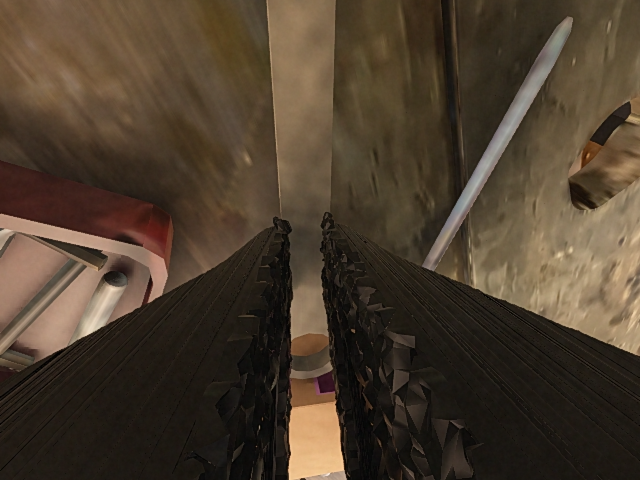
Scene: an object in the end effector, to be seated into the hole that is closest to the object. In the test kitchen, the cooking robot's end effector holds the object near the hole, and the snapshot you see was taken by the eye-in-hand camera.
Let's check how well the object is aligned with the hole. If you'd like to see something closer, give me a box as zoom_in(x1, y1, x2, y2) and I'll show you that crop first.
zoom_in(60, 150, 390, 480)
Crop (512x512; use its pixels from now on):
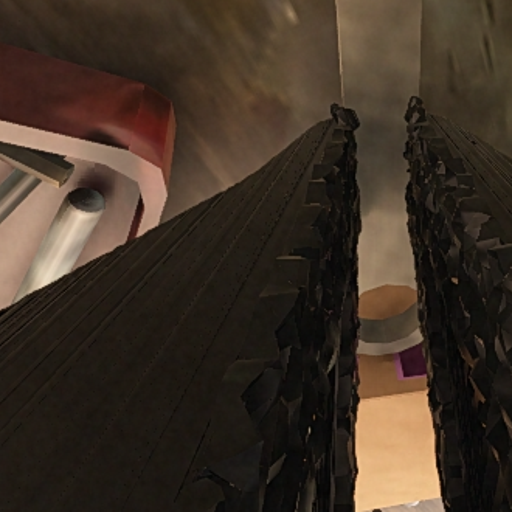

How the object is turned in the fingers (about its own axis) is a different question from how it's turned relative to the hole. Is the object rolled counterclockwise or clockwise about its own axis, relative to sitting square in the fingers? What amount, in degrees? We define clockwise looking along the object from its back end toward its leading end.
Counterclockwise, 6.1 degrees

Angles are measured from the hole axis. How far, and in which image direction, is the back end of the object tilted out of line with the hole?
4.3° to the left

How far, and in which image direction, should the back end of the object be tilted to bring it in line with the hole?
4.3° to the right

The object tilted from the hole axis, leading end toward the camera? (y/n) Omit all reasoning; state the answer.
Yes

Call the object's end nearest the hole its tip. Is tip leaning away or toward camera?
toward

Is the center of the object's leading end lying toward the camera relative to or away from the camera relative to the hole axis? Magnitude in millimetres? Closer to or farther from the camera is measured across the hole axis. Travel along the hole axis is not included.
Toward, 3 mm

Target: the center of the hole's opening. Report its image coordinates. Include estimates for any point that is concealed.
[458, 351]

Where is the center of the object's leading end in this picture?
[384, 341]

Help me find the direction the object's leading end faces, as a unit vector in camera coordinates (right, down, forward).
[-0.01, 0.85, 0.52]

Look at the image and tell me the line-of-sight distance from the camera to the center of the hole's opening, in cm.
11.8 cm

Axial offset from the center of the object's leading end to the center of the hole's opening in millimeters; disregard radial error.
3 mm

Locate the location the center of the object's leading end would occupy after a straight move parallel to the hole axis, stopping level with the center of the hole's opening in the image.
[384, 349]

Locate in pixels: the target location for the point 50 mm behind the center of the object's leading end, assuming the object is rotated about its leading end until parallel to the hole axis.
[402, 130]

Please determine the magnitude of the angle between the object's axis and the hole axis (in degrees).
5.5 degrees
